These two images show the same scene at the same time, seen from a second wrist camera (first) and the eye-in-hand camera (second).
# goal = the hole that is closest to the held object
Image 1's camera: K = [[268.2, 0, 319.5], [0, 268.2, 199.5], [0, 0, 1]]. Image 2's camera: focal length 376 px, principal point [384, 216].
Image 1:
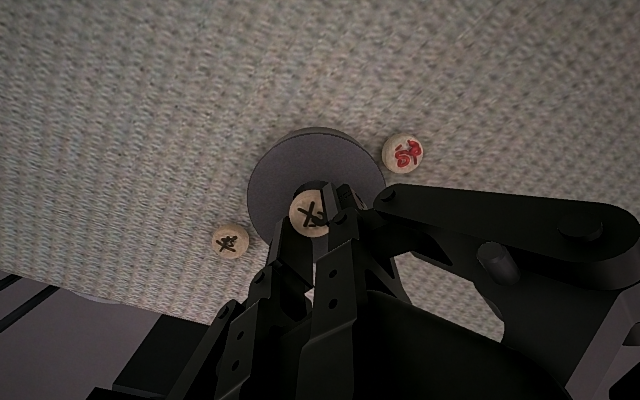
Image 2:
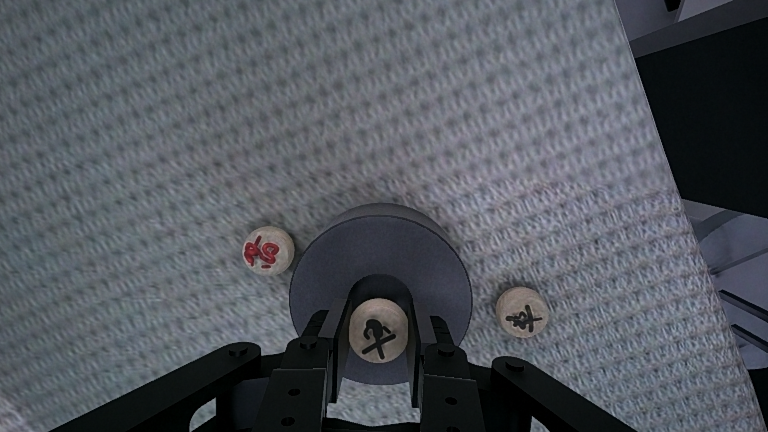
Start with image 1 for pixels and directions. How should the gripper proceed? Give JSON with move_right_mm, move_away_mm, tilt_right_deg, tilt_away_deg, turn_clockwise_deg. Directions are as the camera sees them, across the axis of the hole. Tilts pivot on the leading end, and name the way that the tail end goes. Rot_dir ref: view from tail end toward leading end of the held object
{"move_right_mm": 2.3, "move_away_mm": 2.2, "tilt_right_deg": -2, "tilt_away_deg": -4, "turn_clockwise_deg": 0}
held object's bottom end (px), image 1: [313, 208]
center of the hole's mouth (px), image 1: [317, 204]
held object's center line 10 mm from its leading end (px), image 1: [313, 217]
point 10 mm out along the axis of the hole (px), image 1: [317, 211]
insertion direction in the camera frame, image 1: [-0.01, -0.37, 0.93]
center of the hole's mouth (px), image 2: [379, 305]
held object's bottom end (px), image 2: [379, 324]
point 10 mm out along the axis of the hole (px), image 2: [378, 315]
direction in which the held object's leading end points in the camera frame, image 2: [0.02, -0.14, 0.99]
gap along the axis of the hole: 11.5 mm
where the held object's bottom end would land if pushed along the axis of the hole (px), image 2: [380, 311]
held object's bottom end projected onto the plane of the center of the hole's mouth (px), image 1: [313, 201]
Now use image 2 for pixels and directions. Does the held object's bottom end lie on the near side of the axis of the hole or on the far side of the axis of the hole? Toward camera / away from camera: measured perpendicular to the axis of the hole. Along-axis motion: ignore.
far side
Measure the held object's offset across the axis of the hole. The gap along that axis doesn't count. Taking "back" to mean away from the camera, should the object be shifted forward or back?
forward
